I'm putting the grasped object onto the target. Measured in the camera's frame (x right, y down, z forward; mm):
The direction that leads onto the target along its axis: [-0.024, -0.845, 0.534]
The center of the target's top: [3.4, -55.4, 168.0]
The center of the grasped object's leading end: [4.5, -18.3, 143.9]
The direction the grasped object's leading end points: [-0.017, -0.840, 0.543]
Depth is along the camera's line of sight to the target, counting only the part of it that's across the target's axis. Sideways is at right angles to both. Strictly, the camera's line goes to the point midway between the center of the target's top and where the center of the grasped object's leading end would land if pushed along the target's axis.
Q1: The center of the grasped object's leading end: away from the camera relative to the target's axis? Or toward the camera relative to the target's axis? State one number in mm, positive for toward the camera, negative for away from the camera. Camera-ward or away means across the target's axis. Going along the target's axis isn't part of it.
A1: 1
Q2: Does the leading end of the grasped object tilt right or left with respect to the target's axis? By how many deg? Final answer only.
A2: 0°
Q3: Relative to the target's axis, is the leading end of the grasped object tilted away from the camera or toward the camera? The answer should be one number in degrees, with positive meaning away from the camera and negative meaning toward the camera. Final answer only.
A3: 1
